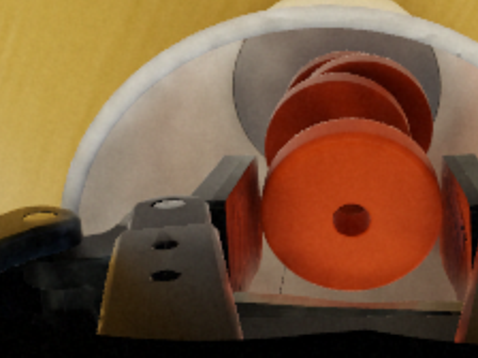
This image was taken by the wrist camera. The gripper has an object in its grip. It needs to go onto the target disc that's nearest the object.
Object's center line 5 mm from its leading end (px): [351, 208]
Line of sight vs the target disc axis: 23°
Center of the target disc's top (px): [338, 154]
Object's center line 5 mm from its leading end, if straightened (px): [351, 207]
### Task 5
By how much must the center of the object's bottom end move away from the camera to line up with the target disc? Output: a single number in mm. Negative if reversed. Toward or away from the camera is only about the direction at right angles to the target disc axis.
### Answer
2.0
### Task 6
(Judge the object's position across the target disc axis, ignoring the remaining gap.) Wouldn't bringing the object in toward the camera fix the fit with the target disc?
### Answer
No
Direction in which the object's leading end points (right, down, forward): [0.09, -0.52, 0.85]
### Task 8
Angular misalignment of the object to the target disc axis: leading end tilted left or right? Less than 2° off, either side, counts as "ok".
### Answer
ok
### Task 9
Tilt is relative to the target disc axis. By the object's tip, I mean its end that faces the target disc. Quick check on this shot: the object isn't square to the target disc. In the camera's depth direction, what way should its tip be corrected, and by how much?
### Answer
Away from the camera, 3°
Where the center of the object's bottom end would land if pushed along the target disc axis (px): [350, 146]
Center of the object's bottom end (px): [351, 196]
